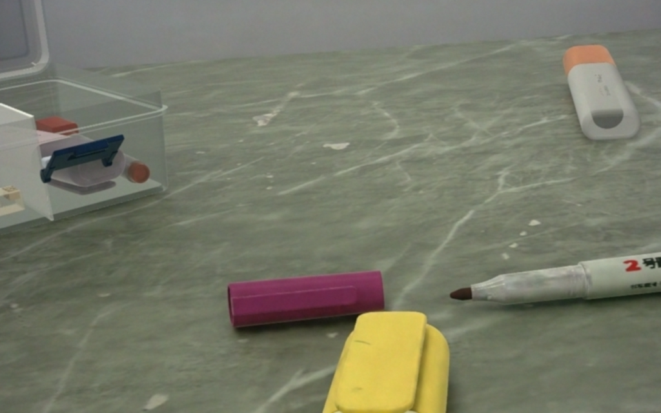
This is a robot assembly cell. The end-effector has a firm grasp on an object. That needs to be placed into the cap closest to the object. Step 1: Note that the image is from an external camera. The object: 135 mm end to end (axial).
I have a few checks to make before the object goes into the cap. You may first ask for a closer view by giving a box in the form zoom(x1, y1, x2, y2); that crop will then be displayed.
zoom(340, 110, 610, 380)
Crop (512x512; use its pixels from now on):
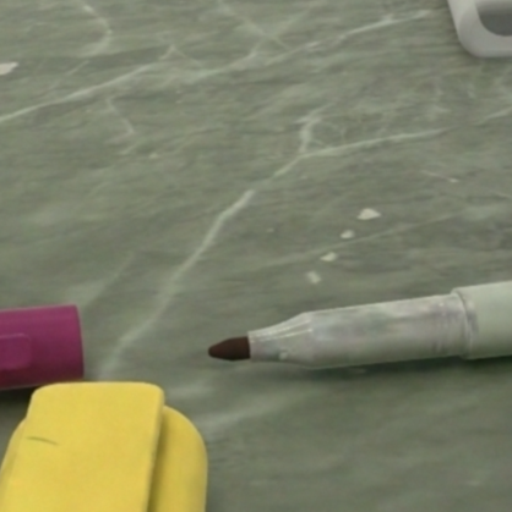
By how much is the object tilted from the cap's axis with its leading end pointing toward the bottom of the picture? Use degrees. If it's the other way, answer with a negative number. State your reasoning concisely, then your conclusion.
Leading end at [207, 352]
30 mm back along its center line: [423, 327]
If it were straight, that would be at [423, 330]
The difference has a component of 2.8 px toward the top of the picture
At about 7.25 px/mm, that's 2.8 / 7.25 = 0.4 mm
Its rear end leans asin(0.4 / 30) = 1° that way, so its leading end points toward the bottom of the picture
Answer: 1
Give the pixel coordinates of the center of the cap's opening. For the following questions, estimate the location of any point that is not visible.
[79, 342]
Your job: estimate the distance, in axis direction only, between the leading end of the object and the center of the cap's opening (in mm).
17.2
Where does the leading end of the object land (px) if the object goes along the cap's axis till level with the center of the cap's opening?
[83, 364]
